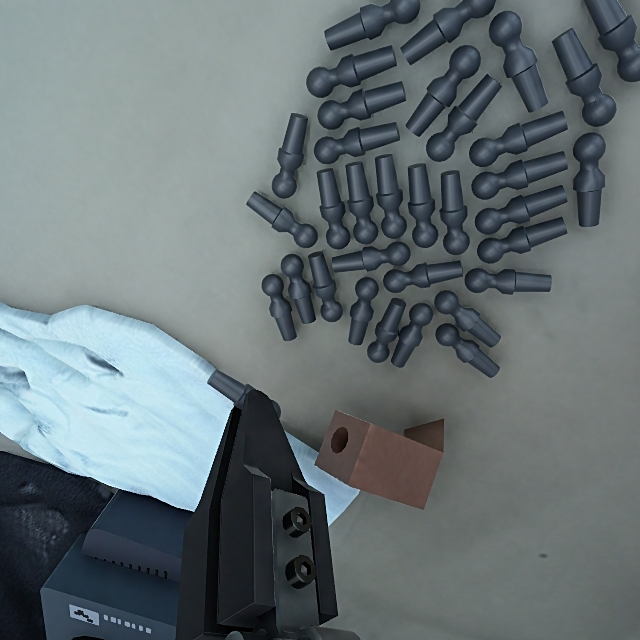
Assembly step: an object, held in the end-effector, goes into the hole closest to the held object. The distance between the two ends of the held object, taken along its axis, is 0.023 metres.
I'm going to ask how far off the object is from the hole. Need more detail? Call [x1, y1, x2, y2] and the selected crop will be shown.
[190, 310, 410, 530]
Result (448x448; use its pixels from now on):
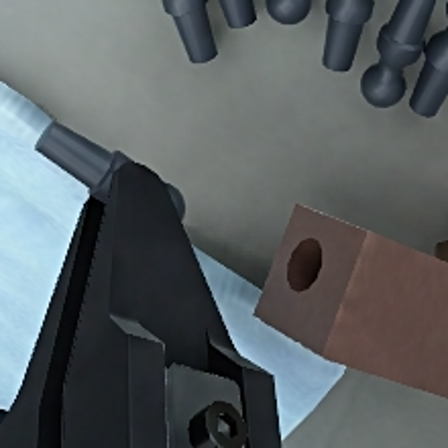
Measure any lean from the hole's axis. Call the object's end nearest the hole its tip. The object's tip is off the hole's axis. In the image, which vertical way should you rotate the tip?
Up
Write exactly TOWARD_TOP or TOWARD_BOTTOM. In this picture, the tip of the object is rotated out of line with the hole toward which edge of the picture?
TOWARD_BOTTOM
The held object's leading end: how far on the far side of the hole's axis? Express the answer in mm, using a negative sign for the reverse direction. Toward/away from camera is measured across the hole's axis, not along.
2.4
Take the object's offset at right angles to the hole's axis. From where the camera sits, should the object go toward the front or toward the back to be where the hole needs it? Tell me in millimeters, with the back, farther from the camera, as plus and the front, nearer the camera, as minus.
-2.4 mm
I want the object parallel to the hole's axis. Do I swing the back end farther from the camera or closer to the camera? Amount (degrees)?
closer, 10°
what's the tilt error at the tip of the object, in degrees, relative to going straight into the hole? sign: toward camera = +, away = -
+10°
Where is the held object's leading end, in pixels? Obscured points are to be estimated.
(180, 221)
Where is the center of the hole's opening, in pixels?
(304, 264)
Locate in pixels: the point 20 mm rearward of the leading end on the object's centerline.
(63, 146)
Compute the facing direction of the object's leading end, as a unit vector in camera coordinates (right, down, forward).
[0.78, 0.56, 0.29]
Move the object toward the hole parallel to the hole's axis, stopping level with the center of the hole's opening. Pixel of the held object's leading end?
(295, 263)
